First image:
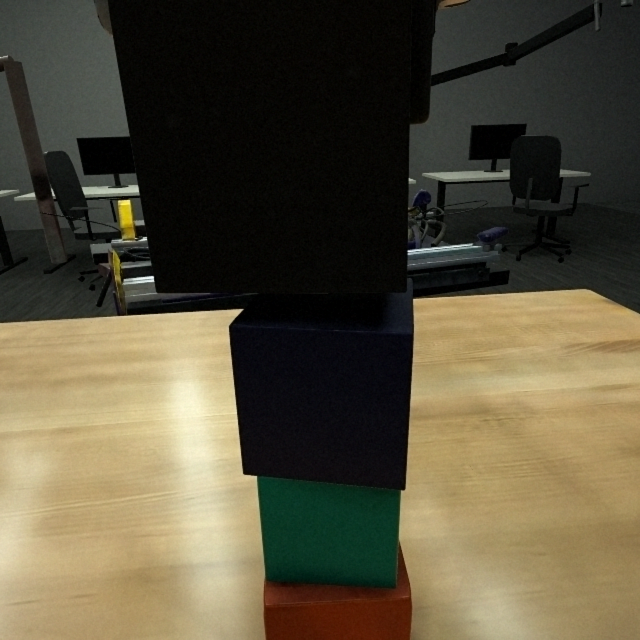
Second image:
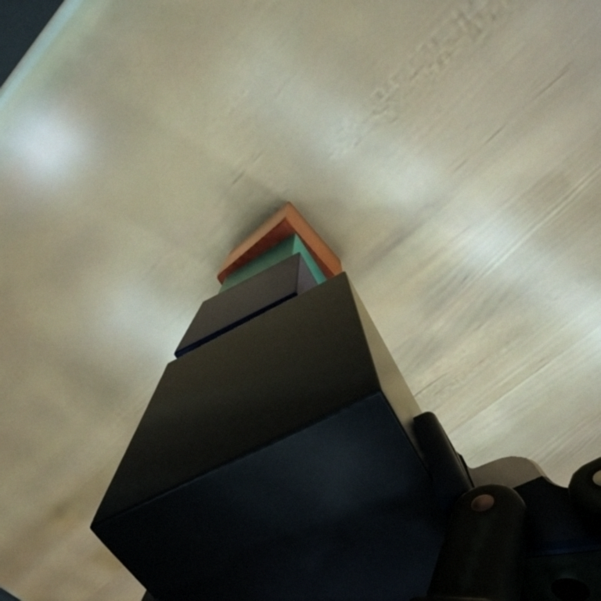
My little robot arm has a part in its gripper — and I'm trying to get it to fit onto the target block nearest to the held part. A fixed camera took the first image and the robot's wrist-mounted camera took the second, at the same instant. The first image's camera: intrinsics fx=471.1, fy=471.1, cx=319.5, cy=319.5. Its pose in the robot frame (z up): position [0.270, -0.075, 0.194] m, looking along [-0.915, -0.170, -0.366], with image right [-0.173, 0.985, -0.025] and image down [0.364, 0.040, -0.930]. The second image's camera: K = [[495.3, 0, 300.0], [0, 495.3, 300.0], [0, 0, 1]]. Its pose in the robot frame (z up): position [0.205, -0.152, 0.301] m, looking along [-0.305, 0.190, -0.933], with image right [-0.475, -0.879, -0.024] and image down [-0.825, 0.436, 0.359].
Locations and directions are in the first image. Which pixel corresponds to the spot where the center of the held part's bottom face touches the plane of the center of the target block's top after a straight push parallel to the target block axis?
[302, 290]
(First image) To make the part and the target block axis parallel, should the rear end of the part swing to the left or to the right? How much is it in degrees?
1° right
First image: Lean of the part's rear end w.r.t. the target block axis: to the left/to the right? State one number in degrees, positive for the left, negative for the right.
1
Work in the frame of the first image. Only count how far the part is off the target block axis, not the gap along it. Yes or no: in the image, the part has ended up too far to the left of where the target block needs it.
Yes
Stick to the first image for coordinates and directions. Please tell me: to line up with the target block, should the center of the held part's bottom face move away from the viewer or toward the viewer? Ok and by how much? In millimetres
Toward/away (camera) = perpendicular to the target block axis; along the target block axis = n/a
8.2 mm toward
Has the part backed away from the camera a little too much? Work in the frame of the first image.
Yes
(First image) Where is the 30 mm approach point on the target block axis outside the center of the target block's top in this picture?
[329, 198]
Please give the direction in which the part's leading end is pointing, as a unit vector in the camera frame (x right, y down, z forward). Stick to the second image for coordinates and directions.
[-0.02, -0.37, 0.93]
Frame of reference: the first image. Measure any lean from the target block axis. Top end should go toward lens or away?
toward
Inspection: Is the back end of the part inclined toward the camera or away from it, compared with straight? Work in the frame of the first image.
The back end is inclined 2° away from the camera.
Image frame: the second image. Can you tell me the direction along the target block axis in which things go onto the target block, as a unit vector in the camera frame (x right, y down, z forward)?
[0.02, -0.36, 0.93]
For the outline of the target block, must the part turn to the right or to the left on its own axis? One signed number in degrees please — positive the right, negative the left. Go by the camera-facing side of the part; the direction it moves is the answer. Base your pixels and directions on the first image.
0
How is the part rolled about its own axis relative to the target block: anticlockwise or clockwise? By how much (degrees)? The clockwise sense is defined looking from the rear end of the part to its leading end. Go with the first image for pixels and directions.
0°
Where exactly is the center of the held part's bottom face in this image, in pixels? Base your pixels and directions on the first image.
[301, 264]
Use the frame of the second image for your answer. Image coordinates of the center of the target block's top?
[268, 379]
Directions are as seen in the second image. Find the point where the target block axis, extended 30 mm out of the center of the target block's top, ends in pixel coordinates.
[260, 430]
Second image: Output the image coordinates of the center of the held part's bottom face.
[302, 394]
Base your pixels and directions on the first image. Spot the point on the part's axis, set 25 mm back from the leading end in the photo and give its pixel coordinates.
[296, 183]
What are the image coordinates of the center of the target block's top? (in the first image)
[331, 298]
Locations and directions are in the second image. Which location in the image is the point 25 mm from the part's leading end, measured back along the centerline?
[304, 441]
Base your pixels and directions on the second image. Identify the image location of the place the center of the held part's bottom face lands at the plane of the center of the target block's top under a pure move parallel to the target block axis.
[302, 381]
